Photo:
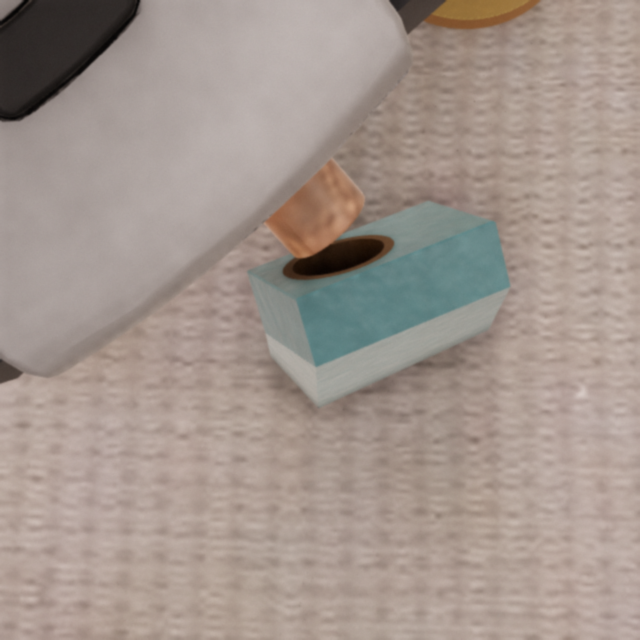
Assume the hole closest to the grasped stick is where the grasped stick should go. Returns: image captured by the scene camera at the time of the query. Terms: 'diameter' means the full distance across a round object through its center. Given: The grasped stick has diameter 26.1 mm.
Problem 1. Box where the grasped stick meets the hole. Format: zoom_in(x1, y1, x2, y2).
zoom_in(270, 160, 450, 340)
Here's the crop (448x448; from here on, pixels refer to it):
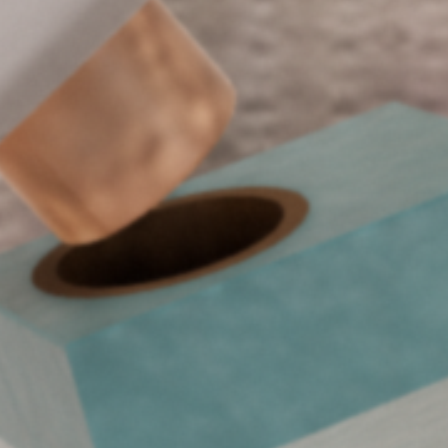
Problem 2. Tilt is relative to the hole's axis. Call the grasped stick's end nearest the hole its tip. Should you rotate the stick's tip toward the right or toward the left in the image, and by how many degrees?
Toward the left, 24.9°
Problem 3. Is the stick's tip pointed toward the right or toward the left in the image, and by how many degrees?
Toward the right, 24.9°
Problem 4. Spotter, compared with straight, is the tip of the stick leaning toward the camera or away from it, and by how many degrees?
Away from the camera, 4.4°
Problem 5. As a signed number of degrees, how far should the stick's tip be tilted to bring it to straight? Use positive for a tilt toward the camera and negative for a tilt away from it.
+4.4°
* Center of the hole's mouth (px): (169, 240)
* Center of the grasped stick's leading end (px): (148, 165)
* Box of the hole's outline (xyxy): [56, 195, 283, 287]
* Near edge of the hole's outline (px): (179, 275)
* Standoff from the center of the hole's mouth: 9.1 mm
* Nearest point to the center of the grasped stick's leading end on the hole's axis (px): (149, 166)
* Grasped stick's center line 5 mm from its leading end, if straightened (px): (137, 124)
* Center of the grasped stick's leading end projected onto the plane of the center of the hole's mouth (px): (169, 239)
